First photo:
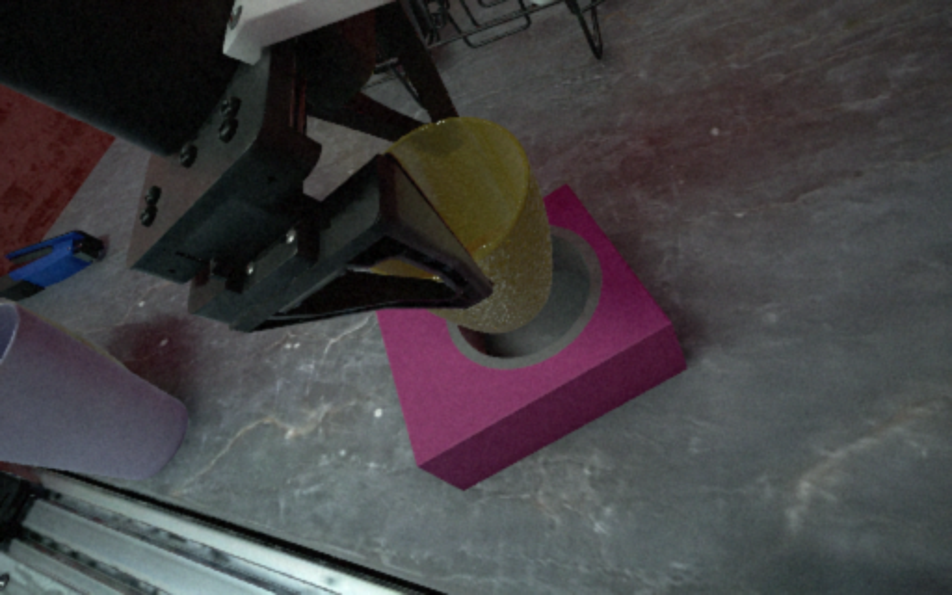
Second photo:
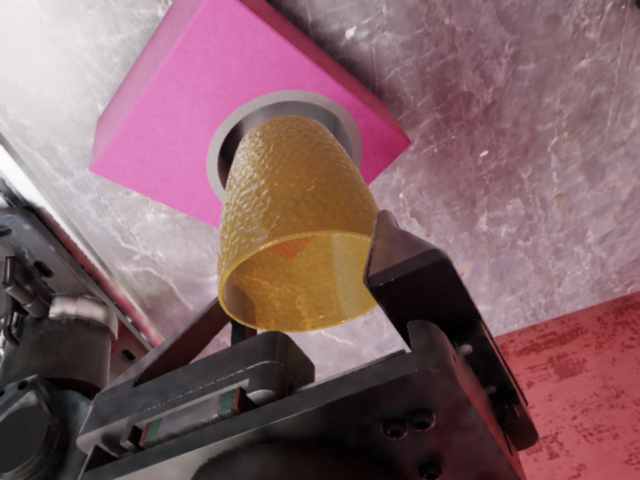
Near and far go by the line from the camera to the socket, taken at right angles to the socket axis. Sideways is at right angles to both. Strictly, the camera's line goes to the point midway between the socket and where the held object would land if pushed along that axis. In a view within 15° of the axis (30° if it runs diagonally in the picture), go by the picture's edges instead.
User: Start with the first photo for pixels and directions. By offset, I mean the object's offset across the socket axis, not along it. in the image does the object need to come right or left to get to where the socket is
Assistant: right

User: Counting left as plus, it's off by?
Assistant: 5.0 mm

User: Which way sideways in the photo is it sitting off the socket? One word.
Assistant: left

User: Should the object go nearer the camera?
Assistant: Yes

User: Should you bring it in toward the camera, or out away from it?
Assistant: In toward the camera

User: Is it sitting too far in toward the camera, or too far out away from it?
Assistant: Too far out away from it

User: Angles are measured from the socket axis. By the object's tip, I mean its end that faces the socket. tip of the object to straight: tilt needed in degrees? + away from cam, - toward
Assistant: -8.7°

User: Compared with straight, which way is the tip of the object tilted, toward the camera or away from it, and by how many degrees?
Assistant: Away from the camera, 8.7°
